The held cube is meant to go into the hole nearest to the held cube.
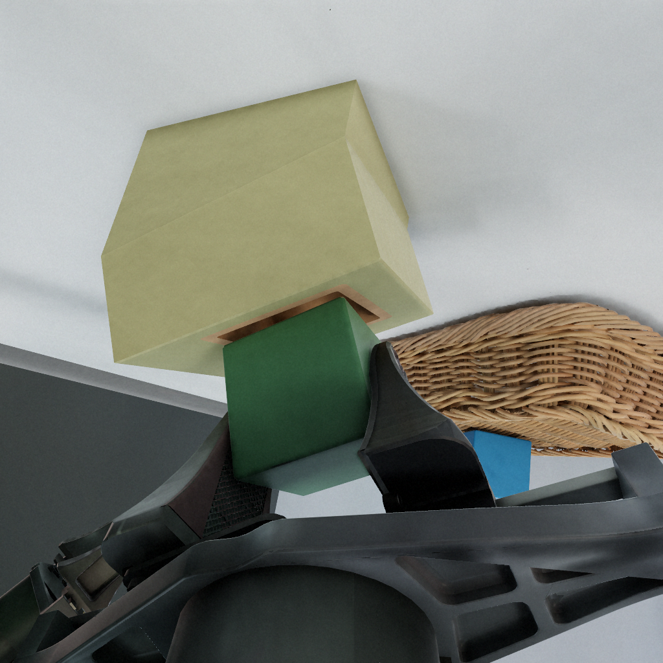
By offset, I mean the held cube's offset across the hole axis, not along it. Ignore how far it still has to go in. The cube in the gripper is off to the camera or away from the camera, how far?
To the camera, 2.3 mm.
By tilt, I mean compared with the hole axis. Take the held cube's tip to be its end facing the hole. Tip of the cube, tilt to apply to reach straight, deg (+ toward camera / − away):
14°
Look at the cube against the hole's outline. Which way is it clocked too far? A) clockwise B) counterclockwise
A
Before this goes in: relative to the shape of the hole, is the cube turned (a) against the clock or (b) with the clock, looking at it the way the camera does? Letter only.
b
